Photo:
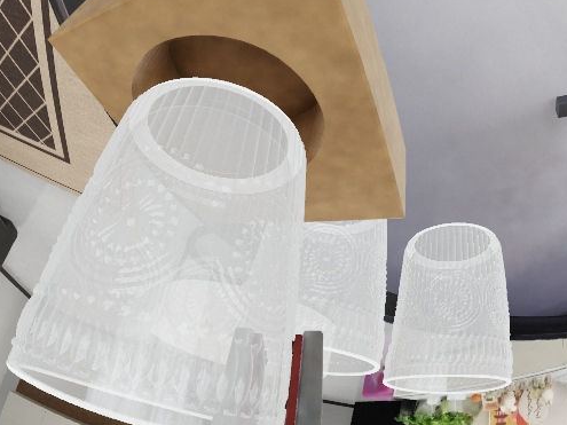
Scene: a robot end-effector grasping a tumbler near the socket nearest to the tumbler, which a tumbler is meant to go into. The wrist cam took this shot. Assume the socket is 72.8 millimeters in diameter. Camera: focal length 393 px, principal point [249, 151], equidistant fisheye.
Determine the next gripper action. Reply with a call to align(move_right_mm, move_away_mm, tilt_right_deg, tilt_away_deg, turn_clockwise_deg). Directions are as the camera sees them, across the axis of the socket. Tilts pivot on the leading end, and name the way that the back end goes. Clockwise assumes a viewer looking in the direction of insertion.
align(-0.2, -8.9, -5, -1, 0)
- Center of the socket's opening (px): [223, 119]
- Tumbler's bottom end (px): [216, 138]
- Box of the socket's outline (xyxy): [131, 35, 324, 180]
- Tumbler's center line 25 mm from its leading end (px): [199, 195]
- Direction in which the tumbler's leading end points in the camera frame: [0.18, -0.79, 0.58]
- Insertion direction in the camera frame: [0.25, -0.75, 0.61]
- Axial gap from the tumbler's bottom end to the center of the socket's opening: 2.1 mm
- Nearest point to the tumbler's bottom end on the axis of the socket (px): [221, 123]
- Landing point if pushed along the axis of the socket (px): [217, 133]
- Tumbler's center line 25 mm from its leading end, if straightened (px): [194, 192]
